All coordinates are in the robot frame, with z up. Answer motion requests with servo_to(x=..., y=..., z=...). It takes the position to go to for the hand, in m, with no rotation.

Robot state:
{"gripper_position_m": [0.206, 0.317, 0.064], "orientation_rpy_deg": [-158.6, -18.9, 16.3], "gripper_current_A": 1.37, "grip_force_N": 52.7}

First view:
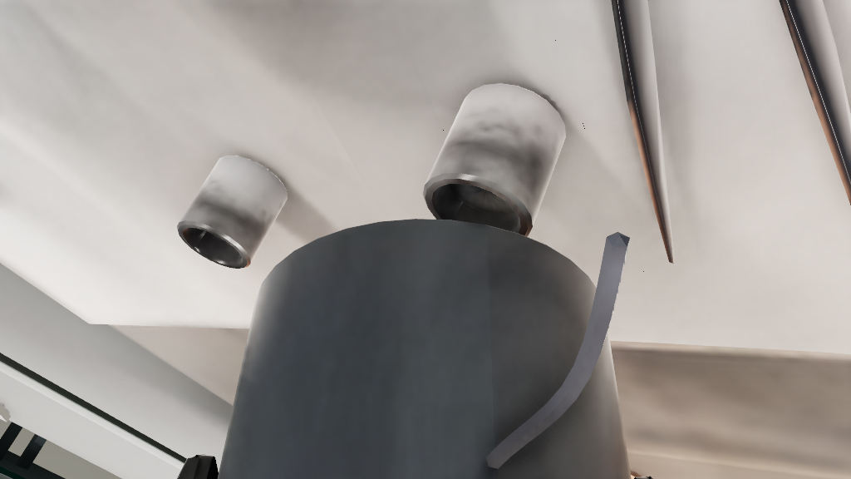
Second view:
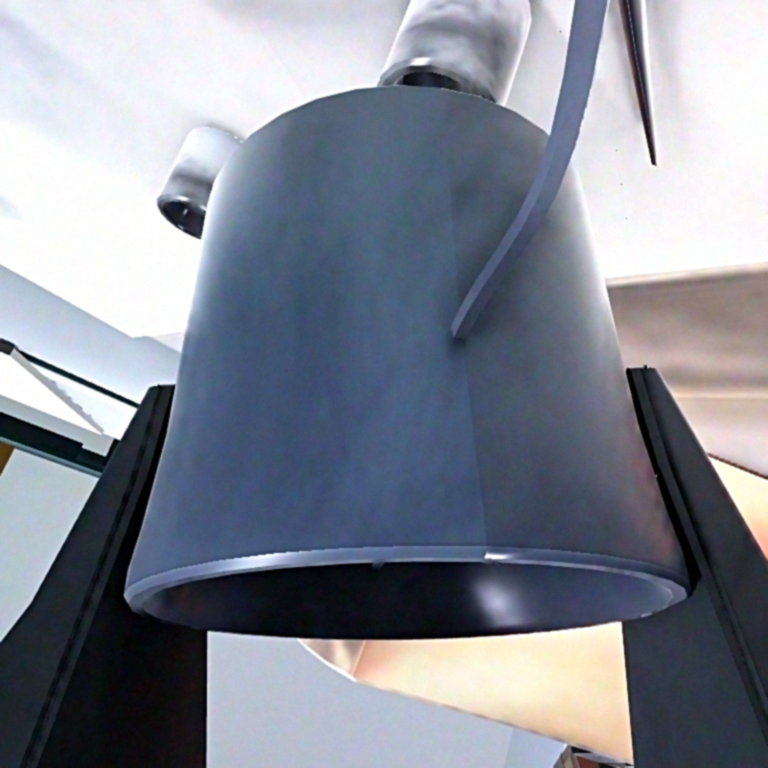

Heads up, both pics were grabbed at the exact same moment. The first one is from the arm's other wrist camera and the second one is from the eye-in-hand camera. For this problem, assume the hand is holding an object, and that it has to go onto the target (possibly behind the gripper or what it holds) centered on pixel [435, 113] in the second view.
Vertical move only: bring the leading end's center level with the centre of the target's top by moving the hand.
servo_to(x=0.206, y=0.317, z=0.047)
